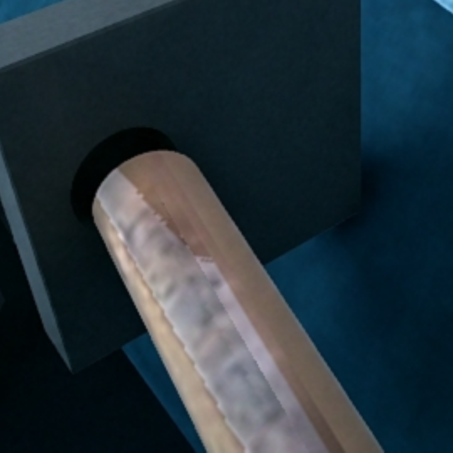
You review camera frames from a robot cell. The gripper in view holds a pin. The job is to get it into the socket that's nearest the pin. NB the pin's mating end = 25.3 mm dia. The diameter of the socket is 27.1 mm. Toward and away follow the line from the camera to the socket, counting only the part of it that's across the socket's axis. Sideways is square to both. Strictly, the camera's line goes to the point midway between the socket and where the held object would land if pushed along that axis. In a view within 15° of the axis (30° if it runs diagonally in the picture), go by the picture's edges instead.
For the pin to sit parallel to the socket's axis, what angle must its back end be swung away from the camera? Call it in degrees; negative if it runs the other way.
-6
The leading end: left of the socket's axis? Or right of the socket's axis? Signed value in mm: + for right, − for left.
1.4
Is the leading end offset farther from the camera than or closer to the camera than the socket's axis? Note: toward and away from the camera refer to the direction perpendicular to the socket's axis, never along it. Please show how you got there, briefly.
Leading end at [143, 189], socket at [126, 181]
Gap along the axis ≈ 3.5 mm
Pushed straight in, it lands at [135, 181]
Its miss has a component of 6.1 px farther from the camera
Scale that way ≈ 3.28 px/mm
Offset = 6.1 / 3.28 = 1.9 mm
=> farther
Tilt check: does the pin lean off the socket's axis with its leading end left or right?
right
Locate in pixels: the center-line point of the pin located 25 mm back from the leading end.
[190, 272]
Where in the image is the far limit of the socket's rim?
[156, 212]
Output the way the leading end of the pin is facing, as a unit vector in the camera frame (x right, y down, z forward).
[-0.43, -0.61, 0.67]
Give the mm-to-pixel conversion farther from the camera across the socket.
3.3
